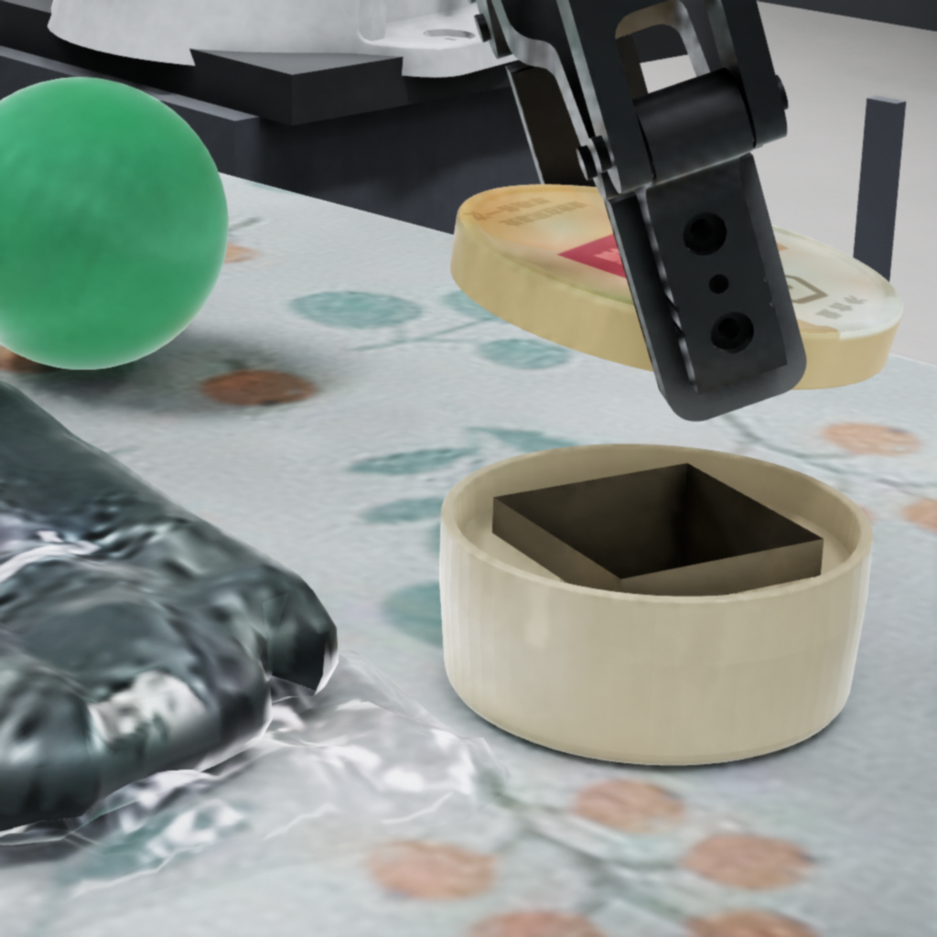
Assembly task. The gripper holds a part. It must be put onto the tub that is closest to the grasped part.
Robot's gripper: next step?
Tilt the part's top 9° to the left, pivoting on its bottom. Move the part 31.6 mm nearer to the camera. Then push it straight on.
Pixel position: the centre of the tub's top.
(656, 515)
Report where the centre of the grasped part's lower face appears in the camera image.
(668, 309)
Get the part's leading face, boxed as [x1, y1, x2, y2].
[449, 238, 885, 390]
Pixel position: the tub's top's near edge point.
(651, 600)
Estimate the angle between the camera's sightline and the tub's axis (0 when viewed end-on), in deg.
69
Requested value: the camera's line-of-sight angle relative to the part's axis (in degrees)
74
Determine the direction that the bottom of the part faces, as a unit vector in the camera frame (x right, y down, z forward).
[-0.19, 0.92, 0.34]
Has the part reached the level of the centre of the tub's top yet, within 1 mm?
no
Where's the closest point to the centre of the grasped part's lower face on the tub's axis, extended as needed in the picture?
(665, 367)
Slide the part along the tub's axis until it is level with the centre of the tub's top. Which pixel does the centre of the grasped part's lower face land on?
(659, 448)
